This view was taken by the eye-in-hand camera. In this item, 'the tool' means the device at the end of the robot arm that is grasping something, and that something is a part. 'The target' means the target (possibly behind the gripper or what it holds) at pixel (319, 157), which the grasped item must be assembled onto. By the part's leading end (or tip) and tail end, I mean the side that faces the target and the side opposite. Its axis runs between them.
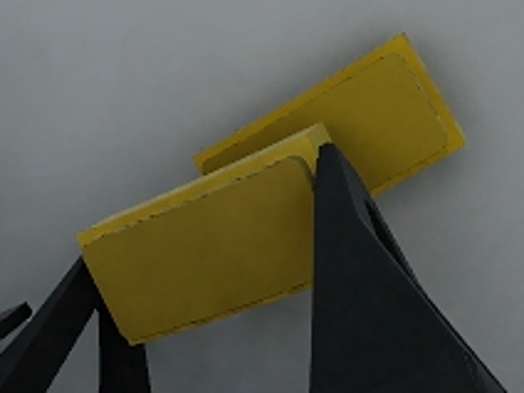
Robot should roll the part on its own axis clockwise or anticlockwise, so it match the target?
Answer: anticlockwise
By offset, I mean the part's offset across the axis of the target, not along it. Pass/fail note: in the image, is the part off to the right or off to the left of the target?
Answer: Off to the left
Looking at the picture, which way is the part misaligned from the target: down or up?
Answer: Down
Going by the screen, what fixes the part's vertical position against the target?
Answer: Bring it higher
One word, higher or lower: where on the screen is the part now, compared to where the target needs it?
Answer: lower
